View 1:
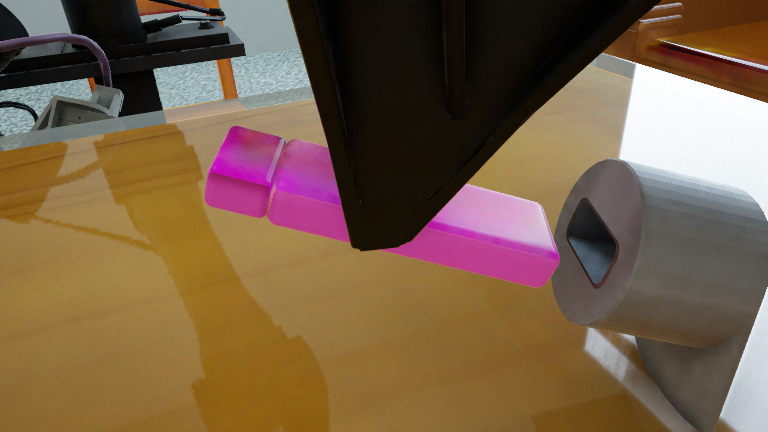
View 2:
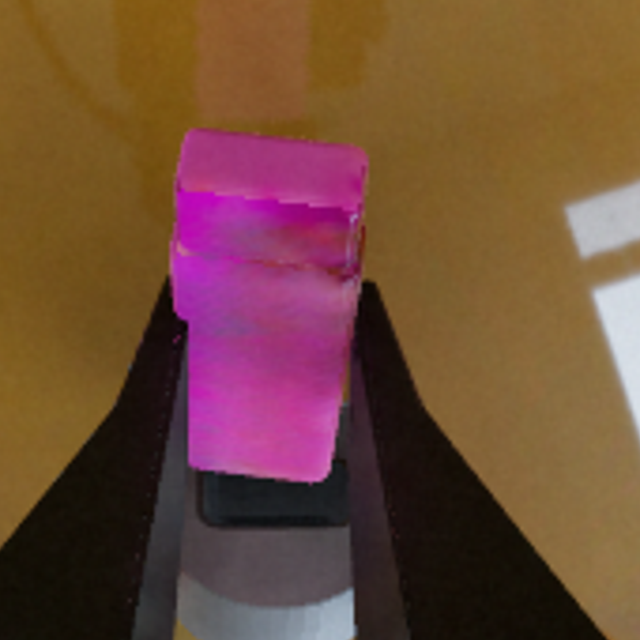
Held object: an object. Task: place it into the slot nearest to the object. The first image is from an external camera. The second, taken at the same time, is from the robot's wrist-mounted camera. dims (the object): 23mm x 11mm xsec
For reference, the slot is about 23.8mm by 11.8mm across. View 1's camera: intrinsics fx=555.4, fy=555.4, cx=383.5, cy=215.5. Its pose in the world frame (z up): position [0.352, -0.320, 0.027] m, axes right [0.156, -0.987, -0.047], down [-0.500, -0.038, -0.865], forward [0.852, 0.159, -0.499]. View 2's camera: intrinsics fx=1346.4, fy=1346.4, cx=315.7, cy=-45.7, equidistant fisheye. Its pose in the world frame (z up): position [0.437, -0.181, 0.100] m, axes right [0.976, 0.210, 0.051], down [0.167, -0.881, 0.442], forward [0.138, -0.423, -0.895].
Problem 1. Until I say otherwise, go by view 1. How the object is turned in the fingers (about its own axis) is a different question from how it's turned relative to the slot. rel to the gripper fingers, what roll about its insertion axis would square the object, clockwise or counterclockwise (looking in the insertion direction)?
counterclockwise
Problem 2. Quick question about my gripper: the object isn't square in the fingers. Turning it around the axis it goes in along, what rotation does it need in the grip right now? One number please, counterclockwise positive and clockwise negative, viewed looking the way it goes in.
6.3°
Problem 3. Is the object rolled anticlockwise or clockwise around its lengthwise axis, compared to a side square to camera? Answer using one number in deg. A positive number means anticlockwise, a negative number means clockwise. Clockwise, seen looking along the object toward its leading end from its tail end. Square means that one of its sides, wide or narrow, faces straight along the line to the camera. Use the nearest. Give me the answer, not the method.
-35.3
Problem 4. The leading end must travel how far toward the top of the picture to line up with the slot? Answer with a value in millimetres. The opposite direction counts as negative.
3
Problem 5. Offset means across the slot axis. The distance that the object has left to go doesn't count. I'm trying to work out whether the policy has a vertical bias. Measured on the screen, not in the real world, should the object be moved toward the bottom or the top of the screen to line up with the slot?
Top
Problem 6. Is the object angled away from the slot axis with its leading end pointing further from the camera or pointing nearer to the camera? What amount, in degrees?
Further, 1.0°
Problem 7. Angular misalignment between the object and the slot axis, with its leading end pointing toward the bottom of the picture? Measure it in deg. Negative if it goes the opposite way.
2.3
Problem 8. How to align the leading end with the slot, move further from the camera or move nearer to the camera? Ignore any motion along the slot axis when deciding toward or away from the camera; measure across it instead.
Further
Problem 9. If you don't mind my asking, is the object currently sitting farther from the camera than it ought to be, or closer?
closer
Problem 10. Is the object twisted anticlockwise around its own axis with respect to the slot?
No
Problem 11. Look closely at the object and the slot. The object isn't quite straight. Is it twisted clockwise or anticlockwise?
clockwise
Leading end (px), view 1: (545, 245)
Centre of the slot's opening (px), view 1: (590, 240)
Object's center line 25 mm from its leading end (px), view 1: (447, 220)
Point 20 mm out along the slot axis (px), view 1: (514, 224)
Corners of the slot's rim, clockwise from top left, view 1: (584, 197), (619, 247), (596, 289), (566, 235)
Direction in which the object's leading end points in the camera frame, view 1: [0.96, 0.24, 0.15]
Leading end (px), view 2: (258, 450)
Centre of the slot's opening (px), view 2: (277, 492)
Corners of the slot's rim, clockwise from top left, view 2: (205, 461), (347, 460), (351, 524), (204, 525)
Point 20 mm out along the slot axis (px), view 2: (280, 440)
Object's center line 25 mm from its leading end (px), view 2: (261, 381)
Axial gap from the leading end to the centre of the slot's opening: 12 mm
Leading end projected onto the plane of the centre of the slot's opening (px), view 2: (257, 481)
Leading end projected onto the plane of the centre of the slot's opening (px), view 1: (591, 255)
